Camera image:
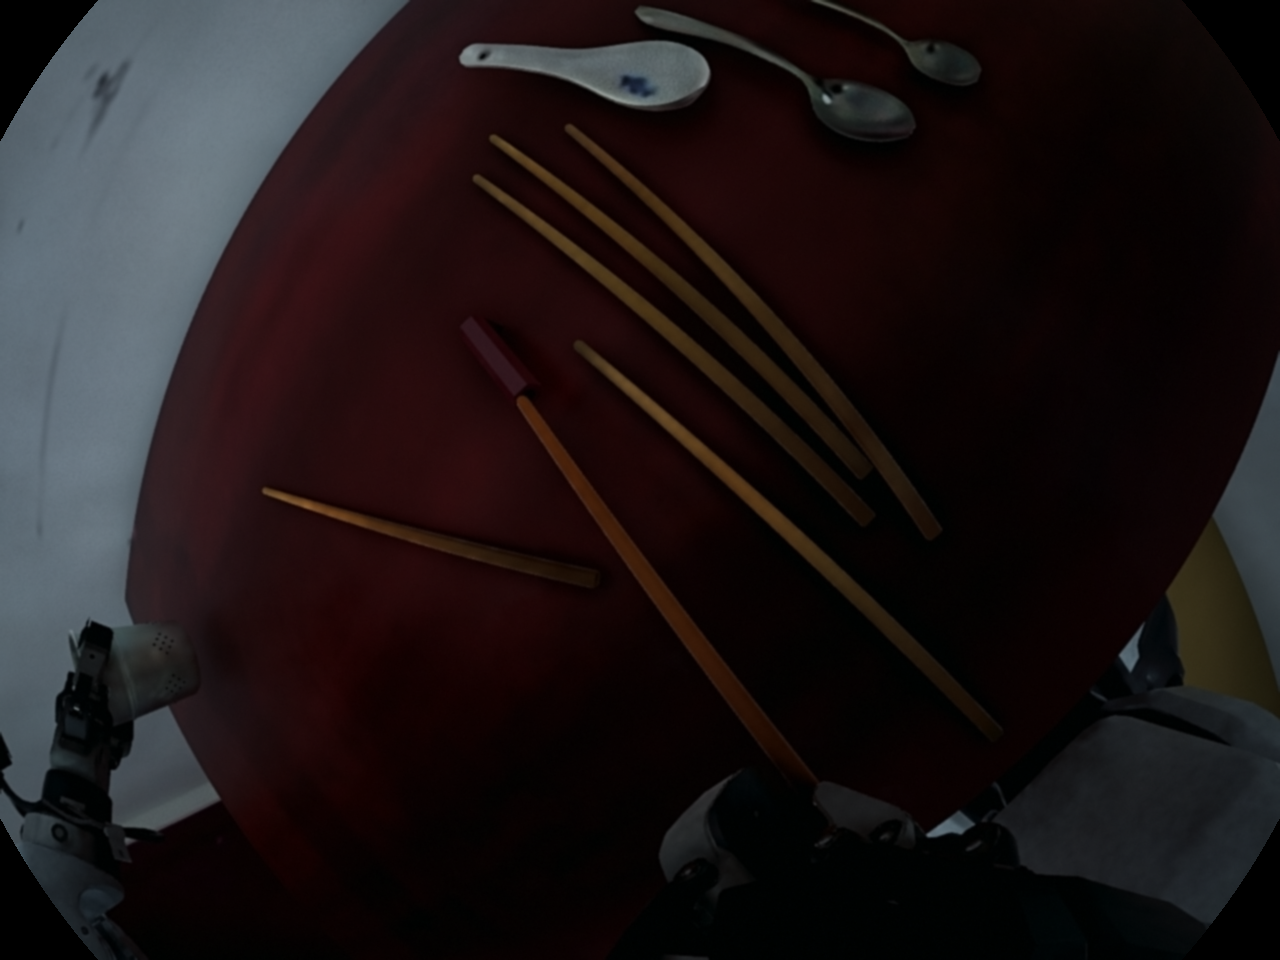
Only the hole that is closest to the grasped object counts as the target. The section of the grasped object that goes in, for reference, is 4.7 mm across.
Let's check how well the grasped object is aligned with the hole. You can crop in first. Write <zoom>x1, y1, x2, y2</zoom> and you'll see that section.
<zoom>470, 370, 570, 470</zoom>
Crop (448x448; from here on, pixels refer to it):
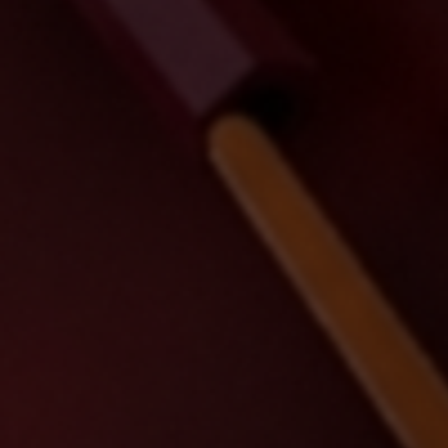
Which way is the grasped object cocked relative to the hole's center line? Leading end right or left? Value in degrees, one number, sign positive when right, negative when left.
3
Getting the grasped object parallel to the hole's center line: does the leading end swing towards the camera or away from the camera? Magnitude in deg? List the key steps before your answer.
If it were straight, the grasped object would be seen about 52° from end-on
It's seen about 55° from end-on
Its back end leans 55 - 52 = 3° away from the camera, so its leading end points towards the camera
=> 3° away
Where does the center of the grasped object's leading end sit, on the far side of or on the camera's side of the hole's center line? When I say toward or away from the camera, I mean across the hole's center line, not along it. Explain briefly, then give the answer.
Leading end at (226, 128), hole at (258, 116)
Gap along the axis ≈ 2.1 mm
Pushed straight in, it lands at (213, 112)
Its miss has a component of 31.8 px towards the camera
Scale that way ≈ 7.46 px/mm
Offset = 31.8 / 7.46 = 4.3 mm
=> Camera's side
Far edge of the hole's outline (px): (272, 135)
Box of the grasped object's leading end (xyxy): [202, 109, 250, 148]
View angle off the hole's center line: 53°
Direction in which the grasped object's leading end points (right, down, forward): [-0.58, -0.75, 0.32]
